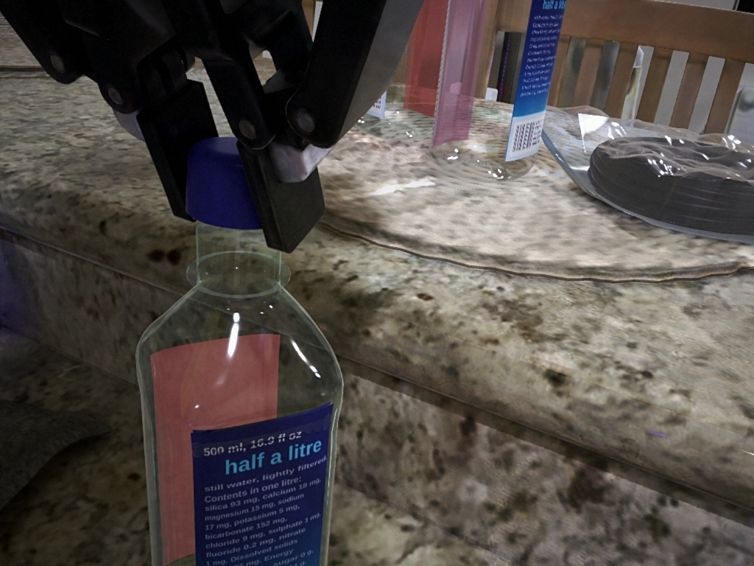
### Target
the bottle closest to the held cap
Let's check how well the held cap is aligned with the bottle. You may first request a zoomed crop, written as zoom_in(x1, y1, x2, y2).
zoom_in(170, 130, 330, 290)
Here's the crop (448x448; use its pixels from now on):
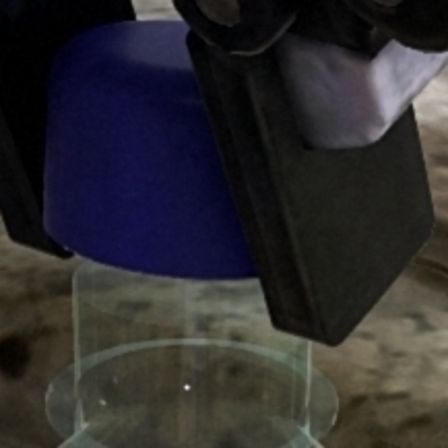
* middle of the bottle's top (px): [194, 280]
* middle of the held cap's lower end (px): [195, 232]
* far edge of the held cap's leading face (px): [195, 188]
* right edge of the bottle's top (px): [314, 283]
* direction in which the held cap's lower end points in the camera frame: [-0.12, 0.91, 0.39]
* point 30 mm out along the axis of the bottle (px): [195, 4]
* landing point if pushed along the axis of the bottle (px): [195, 279]
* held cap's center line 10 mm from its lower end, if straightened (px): [196, 141]
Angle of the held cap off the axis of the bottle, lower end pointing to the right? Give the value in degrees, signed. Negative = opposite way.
-2
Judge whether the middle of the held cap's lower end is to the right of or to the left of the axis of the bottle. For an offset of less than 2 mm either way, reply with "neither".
neither
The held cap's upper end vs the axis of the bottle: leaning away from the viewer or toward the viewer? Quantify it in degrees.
away, 3°
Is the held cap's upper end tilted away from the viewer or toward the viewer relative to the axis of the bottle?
away
